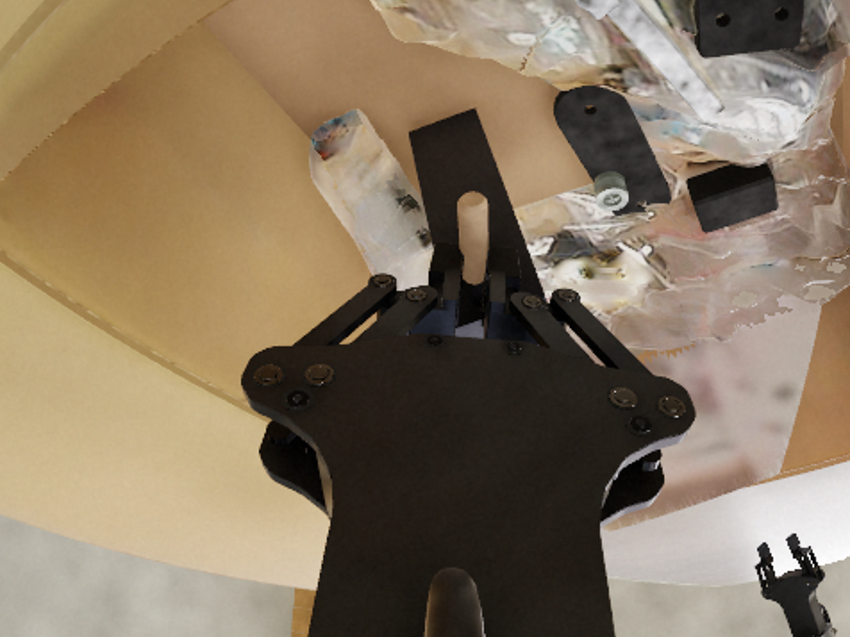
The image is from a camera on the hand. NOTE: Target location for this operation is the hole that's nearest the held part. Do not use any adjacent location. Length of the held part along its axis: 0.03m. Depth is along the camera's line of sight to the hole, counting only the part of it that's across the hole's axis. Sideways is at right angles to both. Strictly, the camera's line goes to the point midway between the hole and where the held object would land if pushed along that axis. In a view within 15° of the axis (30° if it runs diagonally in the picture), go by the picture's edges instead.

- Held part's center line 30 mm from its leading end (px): x=472, y=198
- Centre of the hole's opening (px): x=482, y=294
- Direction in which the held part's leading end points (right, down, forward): [-0.02, 0.69, 0.72]
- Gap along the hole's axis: 0.90 cm
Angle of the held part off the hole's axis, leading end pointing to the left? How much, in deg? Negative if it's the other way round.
16
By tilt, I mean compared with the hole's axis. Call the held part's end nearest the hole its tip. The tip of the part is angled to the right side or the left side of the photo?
It is angled to the left side.
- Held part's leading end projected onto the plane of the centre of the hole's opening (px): x=482, y=293
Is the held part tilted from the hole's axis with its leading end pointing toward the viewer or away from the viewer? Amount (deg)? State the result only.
Toward, 1°
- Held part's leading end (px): x=474, y=276
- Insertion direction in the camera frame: [0.23, 0.58, 0.78]
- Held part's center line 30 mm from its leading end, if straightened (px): x=442, y=211
